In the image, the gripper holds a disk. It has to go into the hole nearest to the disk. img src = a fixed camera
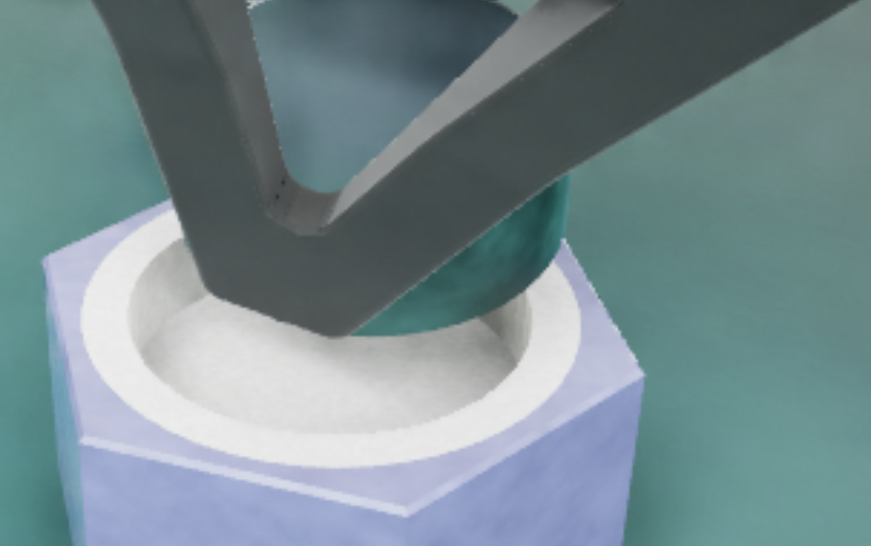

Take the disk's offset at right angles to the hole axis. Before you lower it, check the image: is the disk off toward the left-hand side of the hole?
No
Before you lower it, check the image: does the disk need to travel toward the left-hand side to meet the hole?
Yes
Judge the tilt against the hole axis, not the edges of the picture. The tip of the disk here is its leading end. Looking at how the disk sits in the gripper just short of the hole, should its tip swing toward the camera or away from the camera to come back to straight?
Its tip should swing 7° toward the camera.
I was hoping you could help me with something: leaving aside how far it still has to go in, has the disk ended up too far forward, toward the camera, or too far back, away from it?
back
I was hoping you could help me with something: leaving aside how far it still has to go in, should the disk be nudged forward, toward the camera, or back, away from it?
forward
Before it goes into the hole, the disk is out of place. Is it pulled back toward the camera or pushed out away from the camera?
Pushed out
